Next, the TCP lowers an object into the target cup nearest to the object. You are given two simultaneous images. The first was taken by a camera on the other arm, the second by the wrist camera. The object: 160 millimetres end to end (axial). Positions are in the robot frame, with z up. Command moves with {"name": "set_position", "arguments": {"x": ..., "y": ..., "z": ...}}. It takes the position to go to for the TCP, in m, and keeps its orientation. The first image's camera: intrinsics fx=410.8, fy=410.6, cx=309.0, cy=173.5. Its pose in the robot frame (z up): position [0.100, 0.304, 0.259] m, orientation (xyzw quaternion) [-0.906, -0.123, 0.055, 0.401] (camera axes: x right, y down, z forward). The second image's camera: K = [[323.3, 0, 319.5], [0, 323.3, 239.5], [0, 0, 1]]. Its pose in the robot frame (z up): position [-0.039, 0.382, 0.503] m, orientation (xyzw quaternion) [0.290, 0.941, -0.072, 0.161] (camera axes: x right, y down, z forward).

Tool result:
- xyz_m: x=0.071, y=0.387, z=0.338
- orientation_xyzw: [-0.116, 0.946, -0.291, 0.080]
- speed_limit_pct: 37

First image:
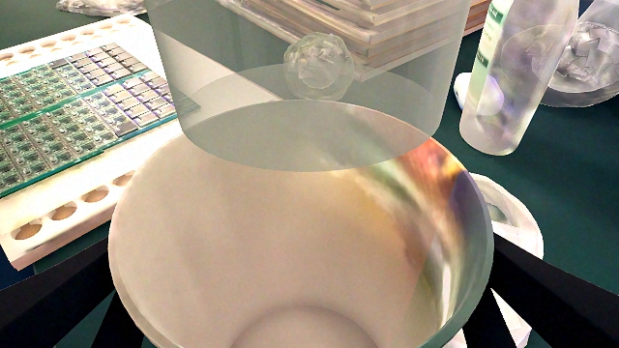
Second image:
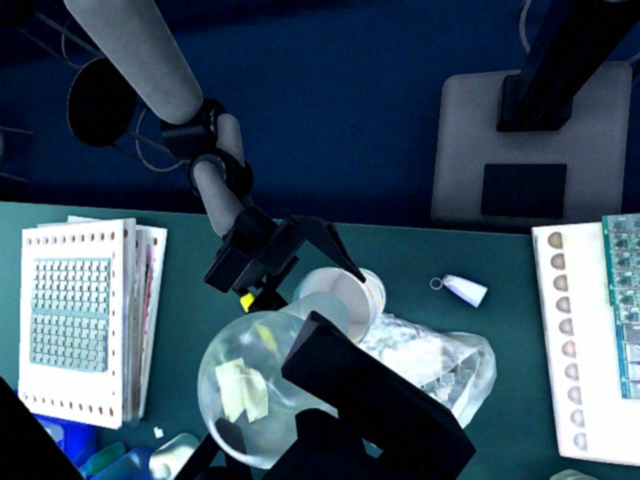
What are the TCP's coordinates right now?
x=0.071, y=0.387, z=0.338
